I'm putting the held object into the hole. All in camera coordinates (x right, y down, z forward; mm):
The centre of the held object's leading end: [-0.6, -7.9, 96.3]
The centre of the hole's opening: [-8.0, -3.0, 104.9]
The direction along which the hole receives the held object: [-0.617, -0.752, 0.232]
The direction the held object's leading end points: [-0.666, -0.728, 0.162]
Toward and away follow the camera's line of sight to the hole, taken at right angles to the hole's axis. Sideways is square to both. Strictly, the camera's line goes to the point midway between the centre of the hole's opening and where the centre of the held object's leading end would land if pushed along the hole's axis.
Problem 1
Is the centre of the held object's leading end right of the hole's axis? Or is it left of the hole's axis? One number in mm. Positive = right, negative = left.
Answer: 9
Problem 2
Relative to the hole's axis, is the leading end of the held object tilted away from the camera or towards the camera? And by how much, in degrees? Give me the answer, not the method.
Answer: towards, 4 deg
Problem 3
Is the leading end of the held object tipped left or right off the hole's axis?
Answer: left
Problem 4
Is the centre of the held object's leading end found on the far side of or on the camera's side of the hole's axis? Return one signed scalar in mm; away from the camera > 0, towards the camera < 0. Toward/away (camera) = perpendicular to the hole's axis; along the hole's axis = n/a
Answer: -8
